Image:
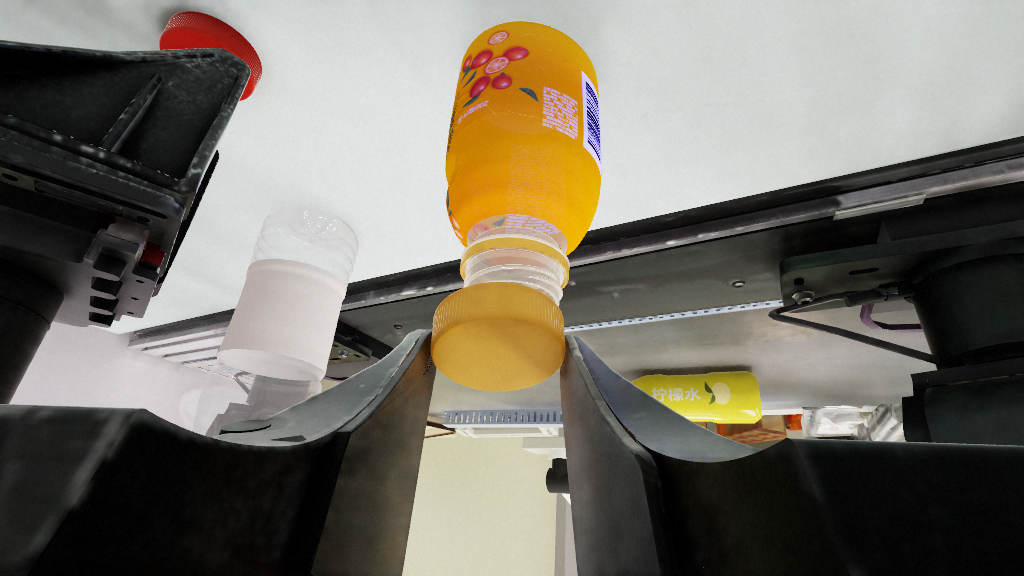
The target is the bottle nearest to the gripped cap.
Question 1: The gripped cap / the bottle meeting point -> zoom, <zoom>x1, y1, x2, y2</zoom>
<zoom>380, 180, 630, 430</zoom>
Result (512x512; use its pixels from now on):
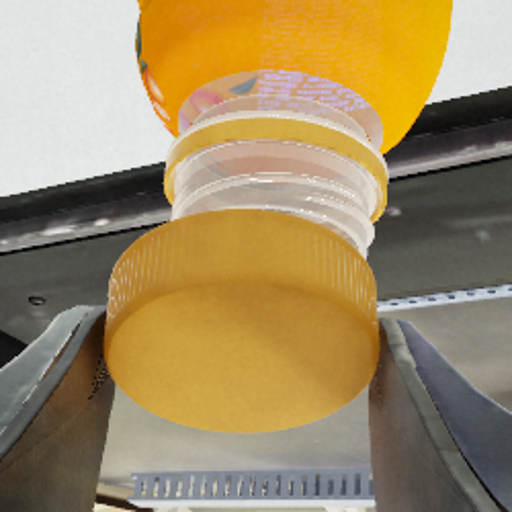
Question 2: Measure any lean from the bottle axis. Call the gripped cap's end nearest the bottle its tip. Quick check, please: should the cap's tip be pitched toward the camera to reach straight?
Yes
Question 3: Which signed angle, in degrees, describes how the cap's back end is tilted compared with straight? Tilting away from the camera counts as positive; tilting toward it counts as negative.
-15.3°
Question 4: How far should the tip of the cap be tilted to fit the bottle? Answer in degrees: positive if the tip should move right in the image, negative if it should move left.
+3.8°
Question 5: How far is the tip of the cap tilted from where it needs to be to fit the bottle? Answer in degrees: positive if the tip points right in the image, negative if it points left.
-3.8°
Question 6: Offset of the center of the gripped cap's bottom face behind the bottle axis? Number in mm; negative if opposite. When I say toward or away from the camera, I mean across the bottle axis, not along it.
-17.1
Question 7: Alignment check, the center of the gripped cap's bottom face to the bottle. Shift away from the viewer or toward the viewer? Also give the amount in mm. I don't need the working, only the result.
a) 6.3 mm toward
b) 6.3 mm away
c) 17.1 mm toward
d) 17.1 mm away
d
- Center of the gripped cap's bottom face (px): [243, 299]
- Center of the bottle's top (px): [270, 252]
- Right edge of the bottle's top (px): [367, 260]
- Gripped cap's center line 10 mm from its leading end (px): [242, 354]
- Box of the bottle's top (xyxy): [174, 206, 367, 290]
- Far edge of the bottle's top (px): [265, 290]
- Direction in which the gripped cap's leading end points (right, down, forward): [-0.01, -0.74, 0.68]
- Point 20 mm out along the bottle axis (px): [261, 362]
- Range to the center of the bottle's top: 16.6 cm
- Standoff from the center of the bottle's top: 16.3 mm
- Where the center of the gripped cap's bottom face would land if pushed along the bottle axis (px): [252, 203]
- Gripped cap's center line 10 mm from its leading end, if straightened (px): [236, 362]
